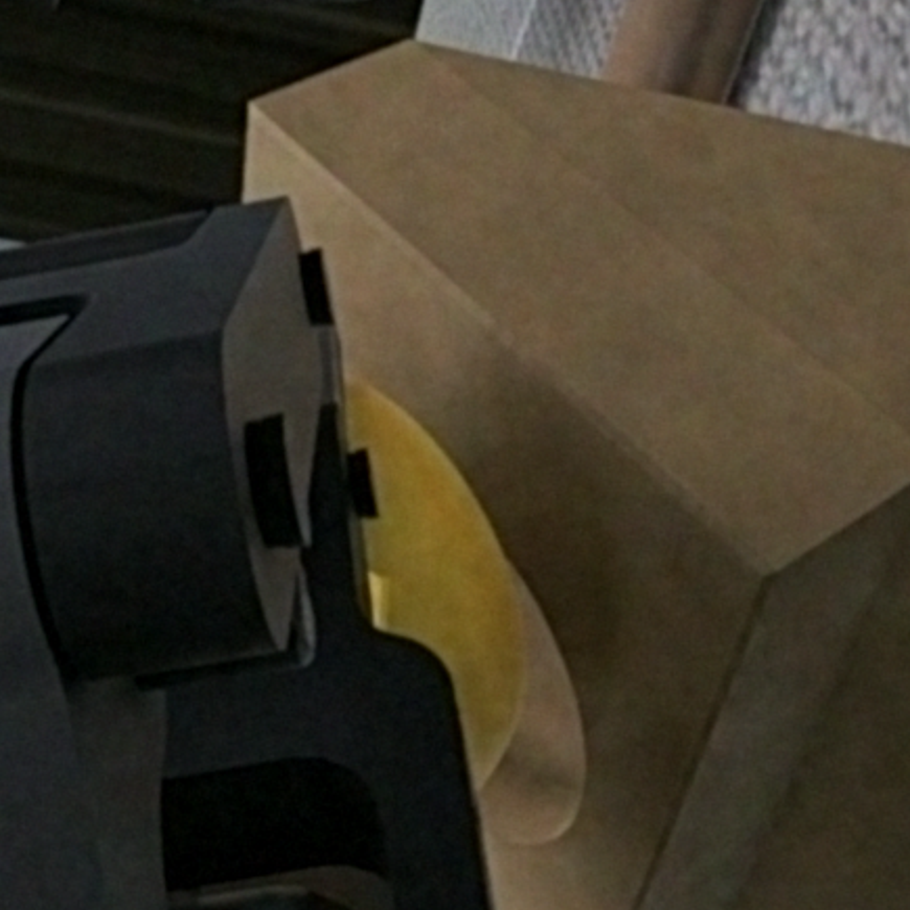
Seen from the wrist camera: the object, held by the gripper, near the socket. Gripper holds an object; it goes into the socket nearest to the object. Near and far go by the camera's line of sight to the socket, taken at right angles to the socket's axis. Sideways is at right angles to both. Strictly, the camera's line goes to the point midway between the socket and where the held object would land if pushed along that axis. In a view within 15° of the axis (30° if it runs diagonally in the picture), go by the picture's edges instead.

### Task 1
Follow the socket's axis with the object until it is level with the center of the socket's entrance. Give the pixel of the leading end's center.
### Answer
[471, 507]

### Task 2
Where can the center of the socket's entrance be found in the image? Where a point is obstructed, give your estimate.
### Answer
[428, 643]

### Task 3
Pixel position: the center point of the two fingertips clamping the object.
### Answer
[269, 568]

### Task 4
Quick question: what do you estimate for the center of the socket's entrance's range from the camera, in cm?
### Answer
20.1 cm

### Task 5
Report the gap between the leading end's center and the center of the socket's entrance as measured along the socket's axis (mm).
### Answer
8.3

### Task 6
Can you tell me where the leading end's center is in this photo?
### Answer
[406, 544]

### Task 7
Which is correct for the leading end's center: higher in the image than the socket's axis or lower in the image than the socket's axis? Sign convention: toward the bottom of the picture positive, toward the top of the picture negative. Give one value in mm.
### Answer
-9.7

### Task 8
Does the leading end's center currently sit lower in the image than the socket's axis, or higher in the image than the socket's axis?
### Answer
higher

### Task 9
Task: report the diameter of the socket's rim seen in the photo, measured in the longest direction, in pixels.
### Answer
453

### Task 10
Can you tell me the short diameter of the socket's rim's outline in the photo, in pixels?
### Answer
204

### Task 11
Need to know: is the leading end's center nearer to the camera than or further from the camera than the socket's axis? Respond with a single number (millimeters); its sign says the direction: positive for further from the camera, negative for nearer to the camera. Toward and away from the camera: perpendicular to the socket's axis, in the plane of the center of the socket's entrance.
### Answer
-22.7

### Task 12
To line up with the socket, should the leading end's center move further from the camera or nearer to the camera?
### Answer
further

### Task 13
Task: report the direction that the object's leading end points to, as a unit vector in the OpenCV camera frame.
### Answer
[0.79, -0.38, 0.48]
